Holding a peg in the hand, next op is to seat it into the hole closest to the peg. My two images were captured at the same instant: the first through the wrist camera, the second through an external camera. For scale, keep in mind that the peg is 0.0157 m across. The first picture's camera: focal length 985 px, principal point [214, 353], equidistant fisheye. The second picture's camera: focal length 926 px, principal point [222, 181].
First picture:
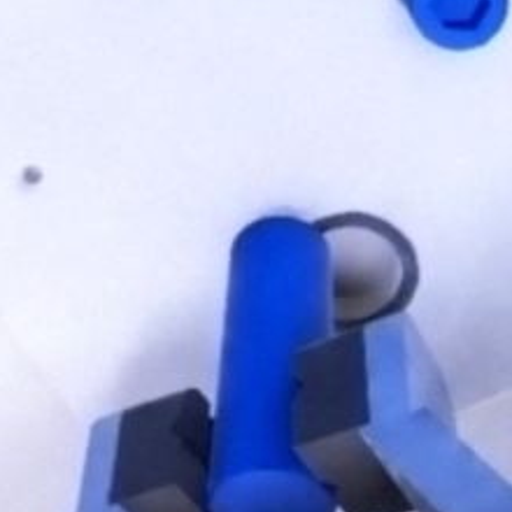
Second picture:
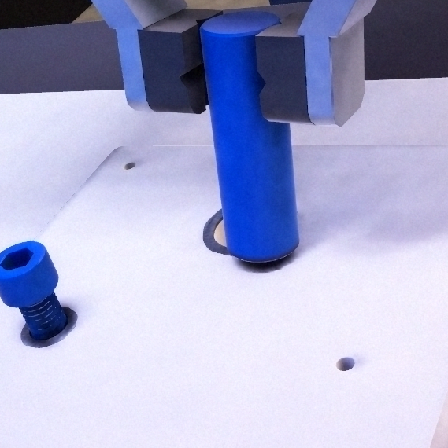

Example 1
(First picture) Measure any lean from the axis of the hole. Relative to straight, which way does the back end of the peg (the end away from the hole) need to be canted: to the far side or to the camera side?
Camera side

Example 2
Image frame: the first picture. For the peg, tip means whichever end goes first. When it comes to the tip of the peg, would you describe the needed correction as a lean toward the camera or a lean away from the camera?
Away

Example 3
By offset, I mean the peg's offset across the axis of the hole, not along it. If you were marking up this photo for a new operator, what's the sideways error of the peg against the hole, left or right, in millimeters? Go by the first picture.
Left, 10.6 mm

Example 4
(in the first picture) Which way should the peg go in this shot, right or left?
It should go right.

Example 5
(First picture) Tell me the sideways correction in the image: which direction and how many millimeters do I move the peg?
Right, 10.6 mm

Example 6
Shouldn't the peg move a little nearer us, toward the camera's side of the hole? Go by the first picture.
No

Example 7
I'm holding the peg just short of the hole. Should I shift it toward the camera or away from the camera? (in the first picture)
I should shift it away from the camera.

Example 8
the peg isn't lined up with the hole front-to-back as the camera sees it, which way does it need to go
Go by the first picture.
back, away from the camera

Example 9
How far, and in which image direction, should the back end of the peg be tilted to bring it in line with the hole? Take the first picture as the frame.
2° to the right

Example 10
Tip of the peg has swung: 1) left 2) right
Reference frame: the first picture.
2

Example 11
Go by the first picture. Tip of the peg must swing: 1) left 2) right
1
